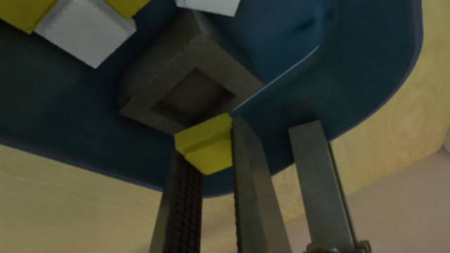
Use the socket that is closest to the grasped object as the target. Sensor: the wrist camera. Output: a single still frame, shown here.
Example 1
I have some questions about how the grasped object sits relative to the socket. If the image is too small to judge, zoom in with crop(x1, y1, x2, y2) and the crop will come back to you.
crop(120, 20, 280, 180)
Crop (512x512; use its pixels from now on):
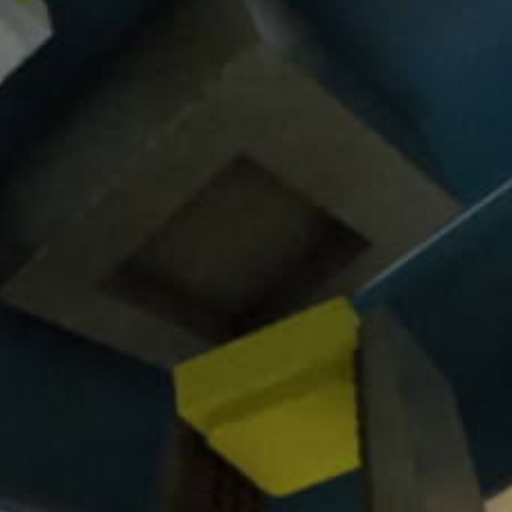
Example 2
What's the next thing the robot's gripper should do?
Swing the grasped object's rear end 7 degrees right, pivoting on its leading end. Twist it 16 degrees counterclockwise, as seen from its rear end. Shift the grasped object 3.2 mm left and 10.4 mm towards the camera. Then slide it straight in.
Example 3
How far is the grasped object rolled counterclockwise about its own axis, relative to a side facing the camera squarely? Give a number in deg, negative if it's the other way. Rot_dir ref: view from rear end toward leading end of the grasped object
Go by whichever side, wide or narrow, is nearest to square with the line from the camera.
19
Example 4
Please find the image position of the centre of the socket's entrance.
x=239, y=264
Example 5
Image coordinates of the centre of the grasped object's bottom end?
x=296, y=376
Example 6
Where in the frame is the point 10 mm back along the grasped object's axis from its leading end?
x=305, y=423
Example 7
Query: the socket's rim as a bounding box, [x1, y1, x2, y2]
[92, 150, 375, 355]
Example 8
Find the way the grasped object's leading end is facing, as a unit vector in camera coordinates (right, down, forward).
[-0.18, -0.78, 0.60]
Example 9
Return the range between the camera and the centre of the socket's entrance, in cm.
16.6 cm
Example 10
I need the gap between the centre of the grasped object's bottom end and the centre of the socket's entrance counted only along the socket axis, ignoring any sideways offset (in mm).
20.0
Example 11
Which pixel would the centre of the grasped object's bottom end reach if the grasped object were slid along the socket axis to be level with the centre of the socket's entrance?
x=267, y=295
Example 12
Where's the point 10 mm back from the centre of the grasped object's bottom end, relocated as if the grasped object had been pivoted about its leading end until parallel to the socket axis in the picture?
x=312, y=422
